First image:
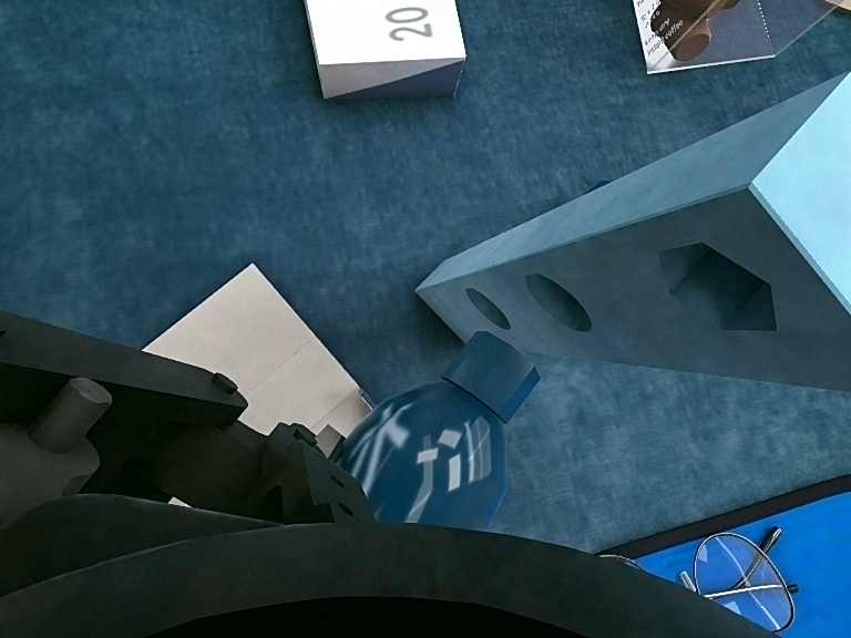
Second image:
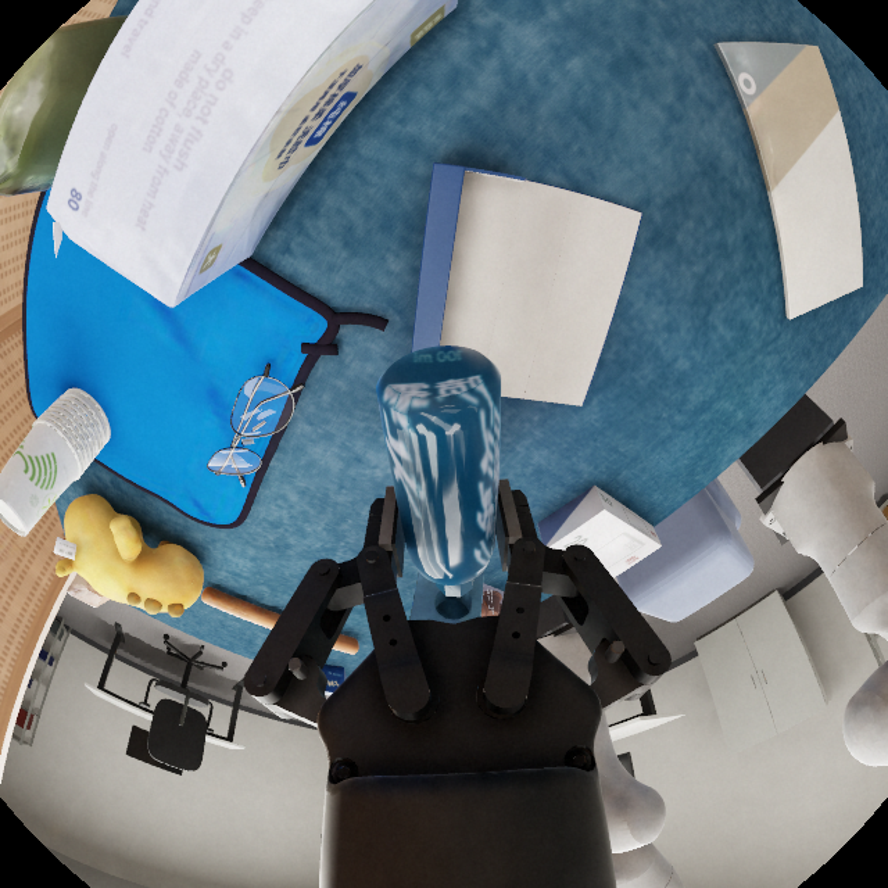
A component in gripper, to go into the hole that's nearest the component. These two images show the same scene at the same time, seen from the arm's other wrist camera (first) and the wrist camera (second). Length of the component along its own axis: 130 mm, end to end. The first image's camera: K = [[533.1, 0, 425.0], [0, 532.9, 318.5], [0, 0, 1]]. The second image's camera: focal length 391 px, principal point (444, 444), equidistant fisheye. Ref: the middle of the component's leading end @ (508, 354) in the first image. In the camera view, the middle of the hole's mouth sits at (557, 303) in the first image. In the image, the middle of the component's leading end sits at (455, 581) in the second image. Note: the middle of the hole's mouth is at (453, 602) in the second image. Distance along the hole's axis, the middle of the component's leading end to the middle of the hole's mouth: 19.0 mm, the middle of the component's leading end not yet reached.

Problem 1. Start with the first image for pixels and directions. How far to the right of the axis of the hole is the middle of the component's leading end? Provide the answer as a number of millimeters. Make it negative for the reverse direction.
-0.3

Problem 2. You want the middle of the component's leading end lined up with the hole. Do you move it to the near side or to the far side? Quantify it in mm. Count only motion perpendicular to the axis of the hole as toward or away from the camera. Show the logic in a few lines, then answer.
The first image: leading end at (508, 354), hole at (557, 303)
The second image: leading end at (455, 581), hole at (453, 602)
Let g be the gap along the axis, d the offset away from the first image's camera, and s the offset to the right in the first image
s ≈ -0.3 mm
In the first image it looks 19.0 mm out along the axis: 0.94 g + 0.34 d = 19.0
In the second image it looks 12.1 mm out along the axis: 0.48 g + 0.83 d - 0.28 s = 12.1
Solving: g = 18.9 mm, d = 3.5 mm
So: Near side, 3.5 mm

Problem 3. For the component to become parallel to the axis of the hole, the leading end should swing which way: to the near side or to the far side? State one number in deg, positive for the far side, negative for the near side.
0

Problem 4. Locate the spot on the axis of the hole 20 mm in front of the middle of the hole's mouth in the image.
(508, 355)

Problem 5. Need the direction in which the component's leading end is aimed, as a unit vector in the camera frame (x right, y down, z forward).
[0.61, -0.77, 0.17]

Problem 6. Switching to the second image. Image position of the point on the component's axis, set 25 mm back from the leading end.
(453, 556)

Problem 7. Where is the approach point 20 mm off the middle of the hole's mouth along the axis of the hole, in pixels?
(456, 585)

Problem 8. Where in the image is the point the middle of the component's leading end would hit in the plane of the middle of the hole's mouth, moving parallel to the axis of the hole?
(452, 597)

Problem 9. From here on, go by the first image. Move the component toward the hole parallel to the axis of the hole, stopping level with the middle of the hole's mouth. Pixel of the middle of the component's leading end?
(553, 305)

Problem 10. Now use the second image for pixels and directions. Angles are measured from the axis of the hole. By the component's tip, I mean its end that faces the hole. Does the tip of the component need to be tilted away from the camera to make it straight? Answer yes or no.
no

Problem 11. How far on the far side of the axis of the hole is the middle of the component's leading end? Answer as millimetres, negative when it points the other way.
3.4

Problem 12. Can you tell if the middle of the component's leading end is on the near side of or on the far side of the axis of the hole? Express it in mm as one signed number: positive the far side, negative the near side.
3.4
